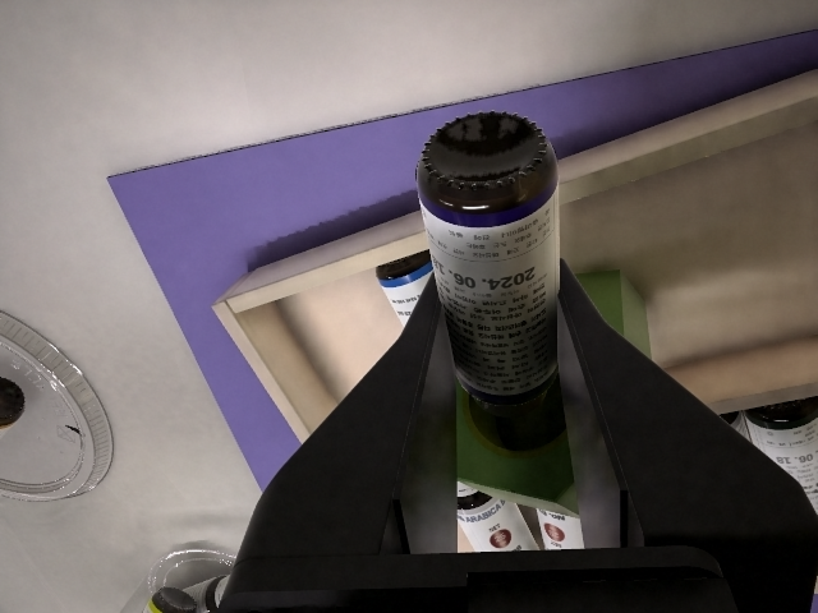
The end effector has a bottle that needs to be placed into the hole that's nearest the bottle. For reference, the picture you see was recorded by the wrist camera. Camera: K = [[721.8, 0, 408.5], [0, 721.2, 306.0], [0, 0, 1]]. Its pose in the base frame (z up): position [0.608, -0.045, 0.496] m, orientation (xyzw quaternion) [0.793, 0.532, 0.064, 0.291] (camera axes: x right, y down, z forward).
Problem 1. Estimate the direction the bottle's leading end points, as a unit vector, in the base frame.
[0.89, -0.32, -0.31]
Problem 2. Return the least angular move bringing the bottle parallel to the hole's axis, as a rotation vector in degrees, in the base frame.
[10, 14, 16]
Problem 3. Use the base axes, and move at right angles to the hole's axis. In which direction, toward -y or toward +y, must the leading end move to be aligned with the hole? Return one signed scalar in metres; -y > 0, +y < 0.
-0.0009
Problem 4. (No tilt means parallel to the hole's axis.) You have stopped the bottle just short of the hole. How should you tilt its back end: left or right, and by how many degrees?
Left, 18°
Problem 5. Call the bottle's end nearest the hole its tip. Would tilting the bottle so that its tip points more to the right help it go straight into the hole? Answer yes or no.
yes
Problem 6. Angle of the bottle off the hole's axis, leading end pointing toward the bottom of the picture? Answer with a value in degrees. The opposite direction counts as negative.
15
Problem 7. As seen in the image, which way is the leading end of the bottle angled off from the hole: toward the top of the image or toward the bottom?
bottom
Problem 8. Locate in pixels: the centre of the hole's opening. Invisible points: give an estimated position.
(522,393)
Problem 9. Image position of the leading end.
(508,384)
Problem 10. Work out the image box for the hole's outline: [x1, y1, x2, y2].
[468, 338, 579, 450]
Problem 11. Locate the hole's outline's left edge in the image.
(468,401)
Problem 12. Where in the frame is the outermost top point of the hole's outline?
(518,339)
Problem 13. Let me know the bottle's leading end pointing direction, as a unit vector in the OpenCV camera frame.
[0.16, 0.64, 0.75]
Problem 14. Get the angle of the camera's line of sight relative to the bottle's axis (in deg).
34
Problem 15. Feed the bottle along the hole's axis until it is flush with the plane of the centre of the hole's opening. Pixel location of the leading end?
(518,392)
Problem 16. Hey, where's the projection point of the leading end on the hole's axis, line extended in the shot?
(512,385)
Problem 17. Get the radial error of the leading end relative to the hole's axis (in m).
0.0010
